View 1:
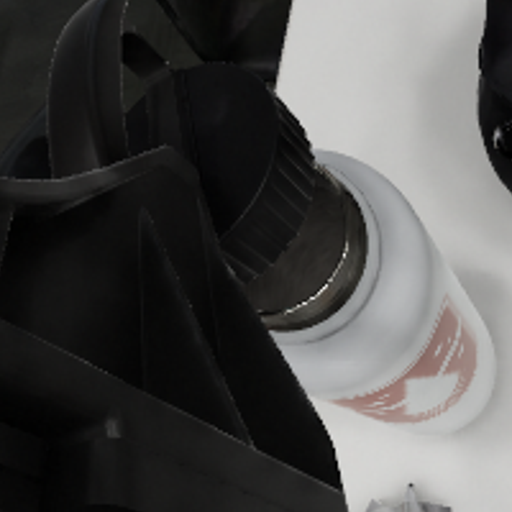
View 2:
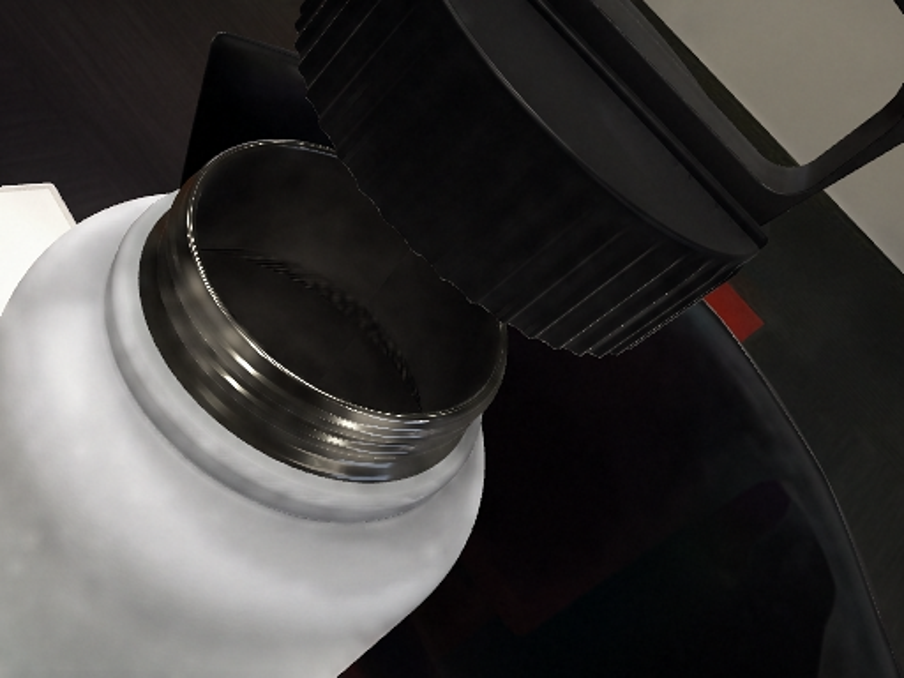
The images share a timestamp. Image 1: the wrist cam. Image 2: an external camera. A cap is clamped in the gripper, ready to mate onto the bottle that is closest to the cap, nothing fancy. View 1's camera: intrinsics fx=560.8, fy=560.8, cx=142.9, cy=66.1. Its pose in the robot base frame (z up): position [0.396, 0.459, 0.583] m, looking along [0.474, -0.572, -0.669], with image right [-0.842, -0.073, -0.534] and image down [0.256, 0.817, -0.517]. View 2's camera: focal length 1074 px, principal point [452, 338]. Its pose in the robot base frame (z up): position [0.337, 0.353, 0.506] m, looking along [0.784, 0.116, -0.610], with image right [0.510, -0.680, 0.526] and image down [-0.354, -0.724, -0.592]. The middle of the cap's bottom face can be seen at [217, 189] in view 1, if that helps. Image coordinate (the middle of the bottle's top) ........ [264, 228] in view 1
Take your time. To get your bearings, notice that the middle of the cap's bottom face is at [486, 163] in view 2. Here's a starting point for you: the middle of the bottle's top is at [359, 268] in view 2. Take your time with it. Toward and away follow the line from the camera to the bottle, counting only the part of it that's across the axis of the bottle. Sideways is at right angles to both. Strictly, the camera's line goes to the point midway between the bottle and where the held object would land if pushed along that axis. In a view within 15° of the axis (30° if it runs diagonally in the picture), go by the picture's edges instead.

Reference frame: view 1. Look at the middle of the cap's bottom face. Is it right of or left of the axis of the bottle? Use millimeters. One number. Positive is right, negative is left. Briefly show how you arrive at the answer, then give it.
Leading end at [217, 189], bottle at [264, 228]
Gap along the axis ≈ 27.0 mm
Pushed straight on, it lands at [250, 217]
Its miss has a component of 12.5 px left
Scale that way ≈ 2.73 px/mm
Offset = 12.5 / 2.73 = 4.6 mm
=> -4.6

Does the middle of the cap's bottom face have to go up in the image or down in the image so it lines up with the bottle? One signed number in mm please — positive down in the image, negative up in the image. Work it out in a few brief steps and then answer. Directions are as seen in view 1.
Leading end at [217, 189], bottle at [264, 228]
Gap along the axis ≈ 27.0 mm
Pushed straight on, it lands at [250, 217]
Its miss has a component of 13.3 px up in the image
Scale that way ≈ 2.77 px/mm
Offset = 13.3 / 2.77 = 4.8 mm
=> 4.8

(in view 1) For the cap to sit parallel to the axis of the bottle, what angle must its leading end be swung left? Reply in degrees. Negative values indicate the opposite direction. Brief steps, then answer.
Leading end at [217, 189]
50 mm back along its center line: [116, 109]
If it were straight, that would be at [132, 119]
The difference has a component of 18.8 px left
At about 3.28 px/mm, that's 18.8 / 3.28 = 5.7 mm
Its tail end leans asin(5.7 / 50) = 7° that way, so its leading end points right
=> 7

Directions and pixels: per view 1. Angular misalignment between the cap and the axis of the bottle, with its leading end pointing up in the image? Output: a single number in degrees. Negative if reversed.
-6
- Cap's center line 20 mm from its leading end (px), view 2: [584, 69]
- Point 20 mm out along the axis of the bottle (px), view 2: [423, 182]
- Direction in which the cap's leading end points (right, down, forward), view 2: [-0.65, 0.56, 0.52]
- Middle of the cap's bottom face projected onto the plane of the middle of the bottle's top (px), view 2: [395, 279]

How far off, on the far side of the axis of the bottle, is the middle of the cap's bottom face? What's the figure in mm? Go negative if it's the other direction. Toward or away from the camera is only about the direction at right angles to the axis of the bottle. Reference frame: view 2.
3.7

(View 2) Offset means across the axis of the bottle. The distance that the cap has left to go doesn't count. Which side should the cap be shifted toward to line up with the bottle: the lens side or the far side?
the lens side

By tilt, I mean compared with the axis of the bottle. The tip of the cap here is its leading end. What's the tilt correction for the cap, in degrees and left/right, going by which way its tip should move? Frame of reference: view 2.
7° right

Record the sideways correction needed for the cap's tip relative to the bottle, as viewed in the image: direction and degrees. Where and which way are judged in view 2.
Right, 7°
